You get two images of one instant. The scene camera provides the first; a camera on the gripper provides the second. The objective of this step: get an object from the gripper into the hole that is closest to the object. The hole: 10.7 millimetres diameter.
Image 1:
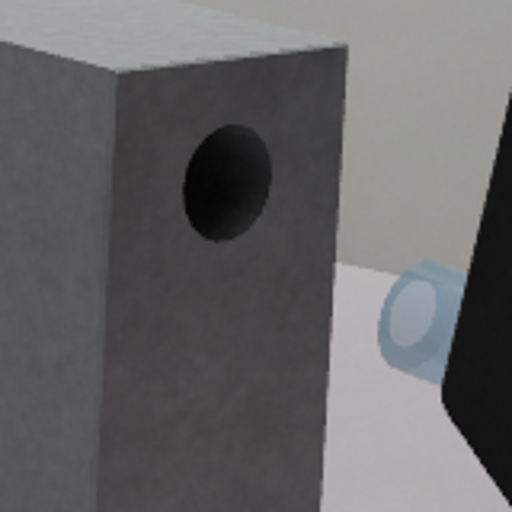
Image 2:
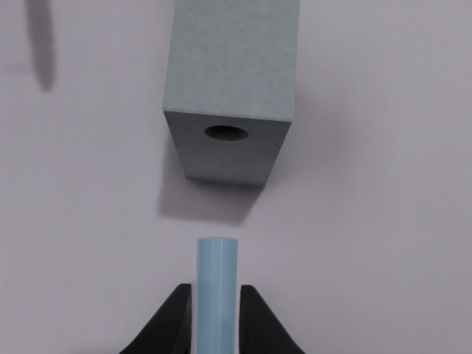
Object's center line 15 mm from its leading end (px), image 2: (216, 301)
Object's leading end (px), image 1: (412, 313)
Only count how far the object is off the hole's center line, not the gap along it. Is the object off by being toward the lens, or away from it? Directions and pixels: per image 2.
Away from the lens, 7 mm.
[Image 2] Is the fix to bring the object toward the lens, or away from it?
Toward the lens, 7 mm.
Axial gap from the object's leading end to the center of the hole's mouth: 24 mm
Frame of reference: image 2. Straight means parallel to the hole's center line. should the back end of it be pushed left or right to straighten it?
left
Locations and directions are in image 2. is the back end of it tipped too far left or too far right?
right
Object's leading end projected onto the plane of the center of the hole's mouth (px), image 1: (223, 257)
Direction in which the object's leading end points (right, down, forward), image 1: [-0.71, -0.26, 0.66]
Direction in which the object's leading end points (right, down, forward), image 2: [0.02, -0.99, 0.14]
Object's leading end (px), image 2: (217, 236)
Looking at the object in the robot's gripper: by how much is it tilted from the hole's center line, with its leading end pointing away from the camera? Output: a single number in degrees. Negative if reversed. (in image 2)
-6
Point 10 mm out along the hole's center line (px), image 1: (305, 204)
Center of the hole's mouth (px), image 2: (226, 133)
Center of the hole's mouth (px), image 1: (227, 183)
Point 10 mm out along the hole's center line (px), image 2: (222, 174)
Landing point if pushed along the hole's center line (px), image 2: (226, 142)
